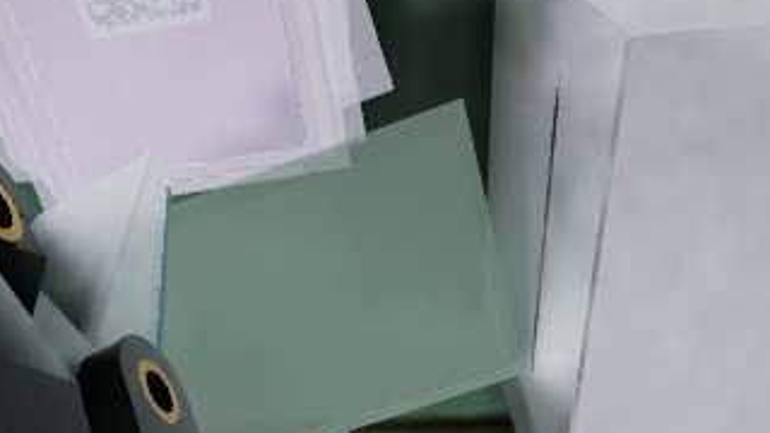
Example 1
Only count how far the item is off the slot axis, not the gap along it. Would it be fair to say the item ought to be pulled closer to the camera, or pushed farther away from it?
pulled
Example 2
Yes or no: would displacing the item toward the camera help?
Yes
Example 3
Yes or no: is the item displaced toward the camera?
No
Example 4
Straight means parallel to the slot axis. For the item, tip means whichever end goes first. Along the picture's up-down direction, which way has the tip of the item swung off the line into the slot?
Upward
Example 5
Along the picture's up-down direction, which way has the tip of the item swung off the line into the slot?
Upward
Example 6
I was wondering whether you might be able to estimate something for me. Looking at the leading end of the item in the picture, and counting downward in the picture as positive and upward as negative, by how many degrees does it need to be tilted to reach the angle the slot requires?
+15°
